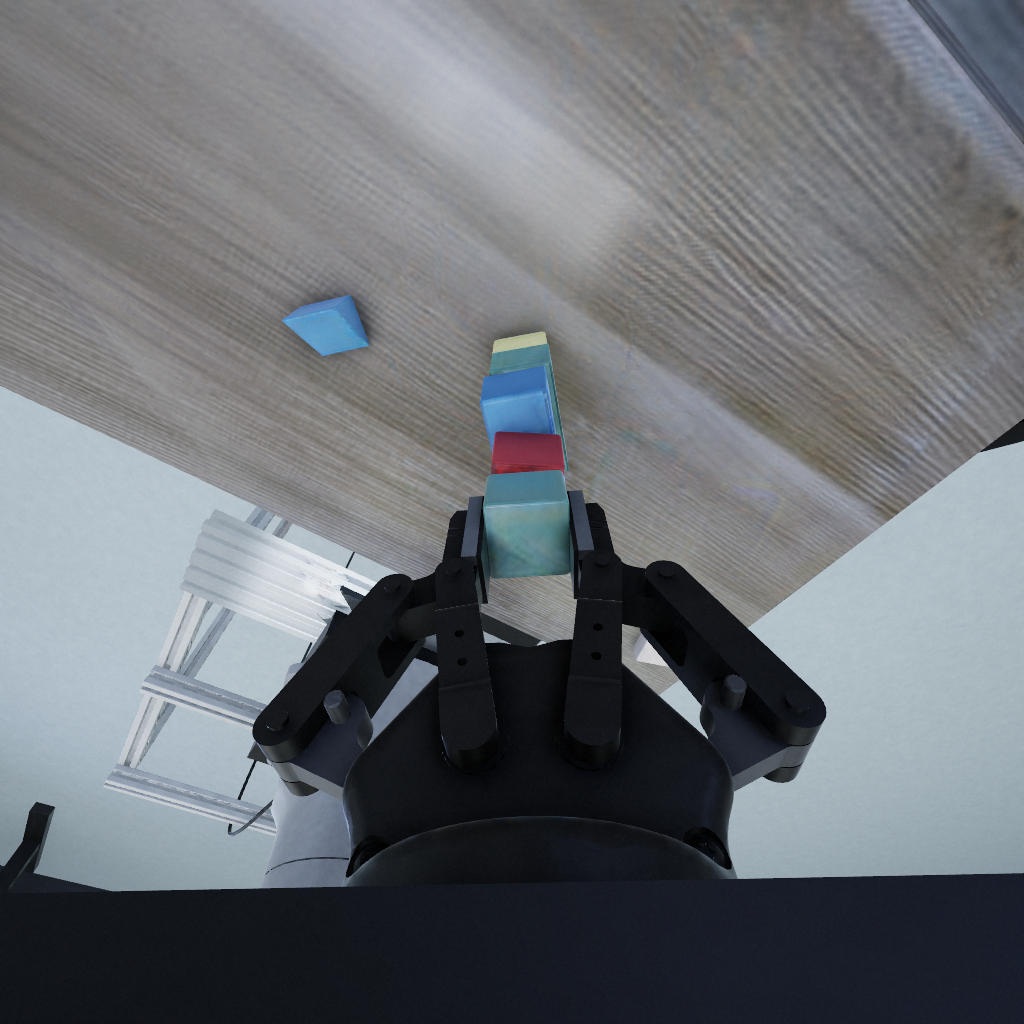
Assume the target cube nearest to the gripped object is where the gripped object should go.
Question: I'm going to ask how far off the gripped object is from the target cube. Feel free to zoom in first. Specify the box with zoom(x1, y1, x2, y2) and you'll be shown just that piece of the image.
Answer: zoom(430, 420, 600, 590)
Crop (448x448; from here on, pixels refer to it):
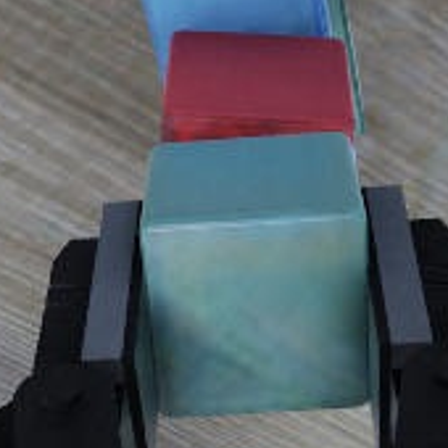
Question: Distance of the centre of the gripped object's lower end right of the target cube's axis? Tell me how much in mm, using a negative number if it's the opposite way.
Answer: 0
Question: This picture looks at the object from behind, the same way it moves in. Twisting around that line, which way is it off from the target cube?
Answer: Counterclockwise.
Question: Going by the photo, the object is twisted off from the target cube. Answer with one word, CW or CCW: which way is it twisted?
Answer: CCW
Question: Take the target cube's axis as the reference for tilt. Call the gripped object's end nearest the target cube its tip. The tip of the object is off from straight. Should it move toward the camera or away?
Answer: toward
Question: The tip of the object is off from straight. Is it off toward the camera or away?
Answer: away
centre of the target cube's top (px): (252, 199)
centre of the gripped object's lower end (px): (254, 228)
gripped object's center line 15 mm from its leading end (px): (255, 273)
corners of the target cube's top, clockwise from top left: (163, 111), (354, 122), (334, 280), (157, 270)
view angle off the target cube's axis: 32°
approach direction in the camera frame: [0.02, -0.56, 0.83]
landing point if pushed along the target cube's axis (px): (254, 200)
